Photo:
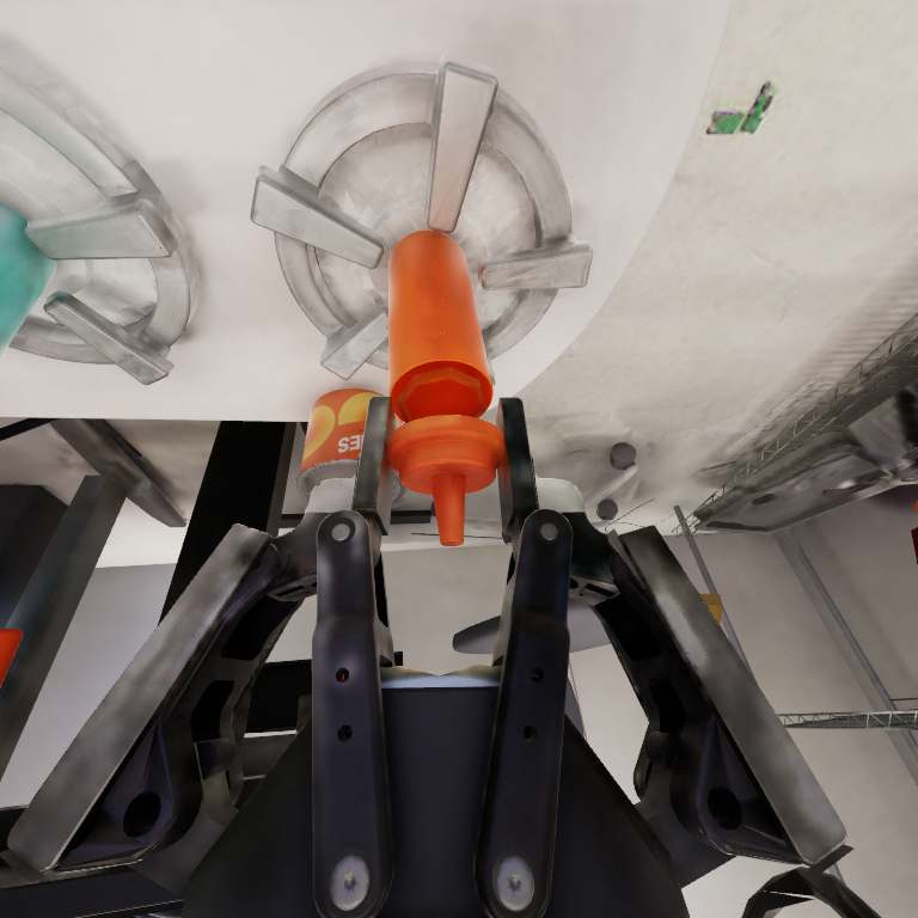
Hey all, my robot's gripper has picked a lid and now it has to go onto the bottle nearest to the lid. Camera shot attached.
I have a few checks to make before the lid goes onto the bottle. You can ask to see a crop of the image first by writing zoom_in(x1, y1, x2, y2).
zoom_in(290, 280, 580, 570)
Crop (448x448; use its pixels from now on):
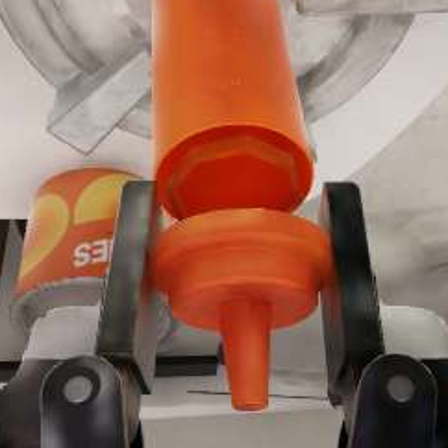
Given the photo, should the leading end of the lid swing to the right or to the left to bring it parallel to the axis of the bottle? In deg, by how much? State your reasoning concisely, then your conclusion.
Leading end at [242, 252]
30 mm back along its center line: [244, 406]
If it were straight, that would be at [255, 396]
The difference has a component of 11.7 px to the left
At about 5.86 px/mm, that's 11.7 / 5.86 = 2.0 mm
Its back end leans asin(2.0 / 30) = 4° that way, so its leading end points to the right
Final answer: 4° left
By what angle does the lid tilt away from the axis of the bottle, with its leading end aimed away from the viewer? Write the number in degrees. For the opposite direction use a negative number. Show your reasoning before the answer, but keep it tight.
If it were straight, the lid would be seen about 54° from end-on
It's seen about 64° from end-on
Its back end leans 64 - 54 = 10° away from the viewer, so its leading end points toward the viewer
Final answer: -10
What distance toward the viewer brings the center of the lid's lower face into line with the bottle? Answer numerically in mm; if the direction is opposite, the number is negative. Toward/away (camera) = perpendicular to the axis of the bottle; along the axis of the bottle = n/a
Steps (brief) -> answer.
Leading end at [242, 252], bottle at [235, 198]
Gap along the axis ≈ 17.1 mm
Pushed straight on, it lands at [236, 187]
Its miss has a component of 10.4 px toward the viewer
Scale that way ≈ 3.17 px/mm
Offset = 10.4 / 3.17 = 3.3 mm
Final answer: -3.3
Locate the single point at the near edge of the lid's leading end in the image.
[237, 207]
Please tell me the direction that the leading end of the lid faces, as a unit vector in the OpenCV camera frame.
[-0.02, -0.92, 0.40]
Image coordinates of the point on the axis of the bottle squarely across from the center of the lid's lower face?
[241, 262]
